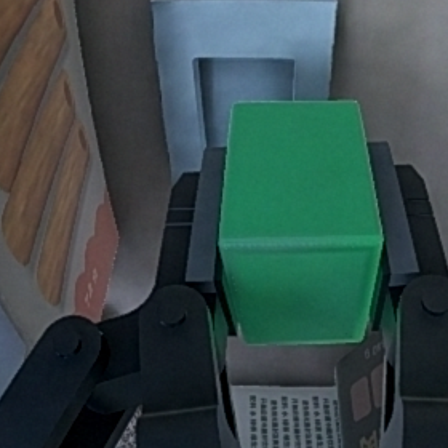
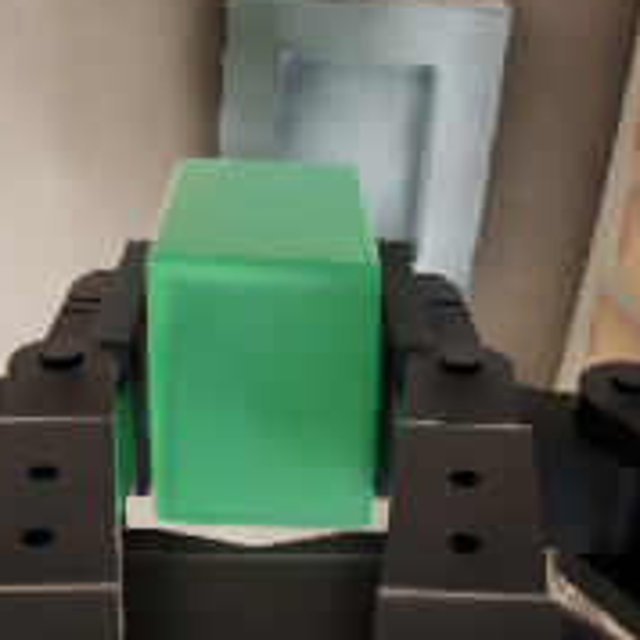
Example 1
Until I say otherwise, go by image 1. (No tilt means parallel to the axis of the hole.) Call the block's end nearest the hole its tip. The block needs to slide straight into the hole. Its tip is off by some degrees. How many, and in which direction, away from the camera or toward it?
6 degrees, toward the camera.
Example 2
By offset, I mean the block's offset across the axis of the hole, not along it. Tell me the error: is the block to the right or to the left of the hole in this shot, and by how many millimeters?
To the right, 14.1 millimeters
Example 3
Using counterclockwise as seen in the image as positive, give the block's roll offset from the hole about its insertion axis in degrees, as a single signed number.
3
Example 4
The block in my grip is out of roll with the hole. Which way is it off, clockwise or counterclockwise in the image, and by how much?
Counterclockwise, by 3°.
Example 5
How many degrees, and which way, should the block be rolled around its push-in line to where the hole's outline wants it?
3° clockwise.
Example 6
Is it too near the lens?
Yes
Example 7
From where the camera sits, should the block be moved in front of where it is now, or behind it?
behind
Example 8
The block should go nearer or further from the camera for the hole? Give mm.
Further, 7.5 mm.
